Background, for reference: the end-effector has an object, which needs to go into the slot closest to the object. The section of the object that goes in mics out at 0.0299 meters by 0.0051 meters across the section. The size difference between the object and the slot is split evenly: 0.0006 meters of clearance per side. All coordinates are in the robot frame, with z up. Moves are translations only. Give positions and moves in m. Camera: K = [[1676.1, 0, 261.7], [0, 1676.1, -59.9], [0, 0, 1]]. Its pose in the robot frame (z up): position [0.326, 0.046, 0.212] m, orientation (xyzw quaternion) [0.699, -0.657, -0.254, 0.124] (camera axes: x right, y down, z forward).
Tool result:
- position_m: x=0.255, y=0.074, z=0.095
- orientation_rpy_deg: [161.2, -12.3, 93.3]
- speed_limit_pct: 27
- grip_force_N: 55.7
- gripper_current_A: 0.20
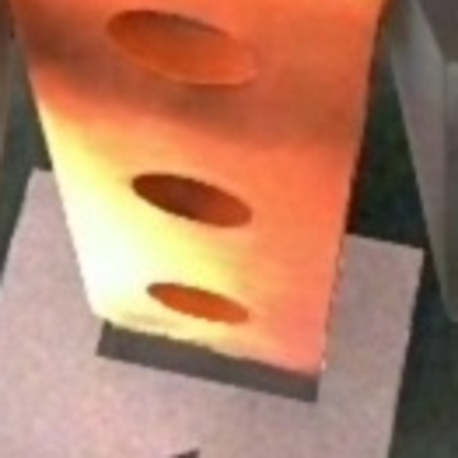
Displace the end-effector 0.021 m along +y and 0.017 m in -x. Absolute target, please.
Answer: x=0.238, y=0.095, z=0.095
